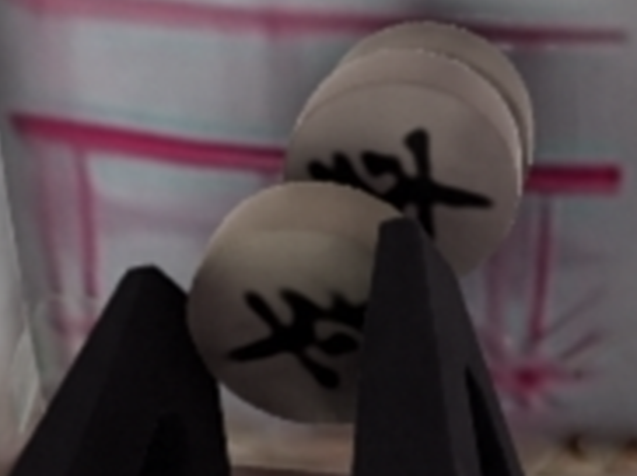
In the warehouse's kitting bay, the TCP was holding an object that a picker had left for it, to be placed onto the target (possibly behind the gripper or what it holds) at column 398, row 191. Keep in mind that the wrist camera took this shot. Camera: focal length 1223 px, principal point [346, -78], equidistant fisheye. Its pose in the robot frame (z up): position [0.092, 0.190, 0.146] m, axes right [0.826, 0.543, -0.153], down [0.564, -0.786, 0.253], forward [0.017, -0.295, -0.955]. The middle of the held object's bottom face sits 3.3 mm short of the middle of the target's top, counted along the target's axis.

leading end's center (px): [324, 280]
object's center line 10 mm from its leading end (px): [306, 332]
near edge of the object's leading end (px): [351, 183]
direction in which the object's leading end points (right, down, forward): [0.17, -0.30, 0.94]
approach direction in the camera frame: [0.15, -0.25, 0.96]
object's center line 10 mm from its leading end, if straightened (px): [308, 328]
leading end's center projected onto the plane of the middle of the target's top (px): [329, 265]
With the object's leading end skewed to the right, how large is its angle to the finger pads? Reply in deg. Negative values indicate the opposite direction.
0
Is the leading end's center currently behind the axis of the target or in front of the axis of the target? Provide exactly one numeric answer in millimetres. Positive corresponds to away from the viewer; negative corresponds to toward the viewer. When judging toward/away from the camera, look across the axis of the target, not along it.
11.7
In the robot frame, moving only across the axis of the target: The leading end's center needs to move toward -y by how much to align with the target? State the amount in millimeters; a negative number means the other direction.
-12.7
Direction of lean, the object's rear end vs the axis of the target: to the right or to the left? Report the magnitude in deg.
left, 1°
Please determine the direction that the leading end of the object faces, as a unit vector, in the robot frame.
[-0.01, 0.05, -1.00]
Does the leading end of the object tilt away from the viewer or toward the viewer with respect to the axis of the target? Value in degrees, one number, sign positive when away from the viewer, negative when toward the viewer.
-3
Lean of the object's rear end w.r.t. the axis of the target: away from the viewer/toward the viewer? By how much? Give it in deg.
away, 3°
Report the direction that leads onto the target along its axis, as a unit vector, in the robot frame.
[0.00, 0.00, -1.00]
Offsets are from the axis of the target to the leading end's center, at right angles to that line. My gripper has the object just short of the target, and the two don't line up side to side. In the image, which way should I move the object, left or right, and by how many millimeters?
Right, 5.1 mm
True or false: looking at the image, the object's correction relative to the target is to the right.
True
